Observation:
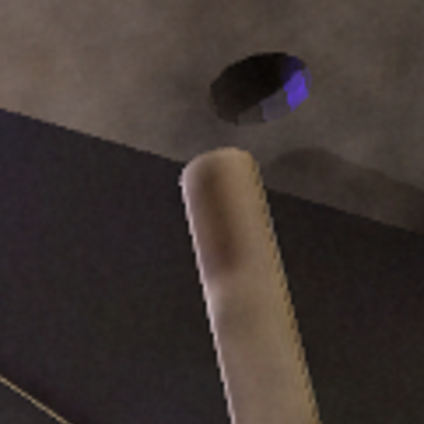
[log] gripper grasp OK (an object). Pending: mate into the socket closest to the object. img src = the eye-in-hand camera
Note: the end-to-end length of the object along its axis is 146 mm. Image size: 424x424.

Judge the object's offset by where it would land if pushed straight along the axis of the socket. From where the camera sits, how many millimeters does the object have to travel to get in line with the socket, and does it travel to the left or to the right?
6.0 mm, to the right
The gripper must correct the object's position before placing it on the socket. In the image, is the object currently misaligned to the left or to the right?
To the left
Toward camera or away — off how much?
4.8 mm away from the camera.
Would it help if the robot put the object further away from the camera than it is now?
No
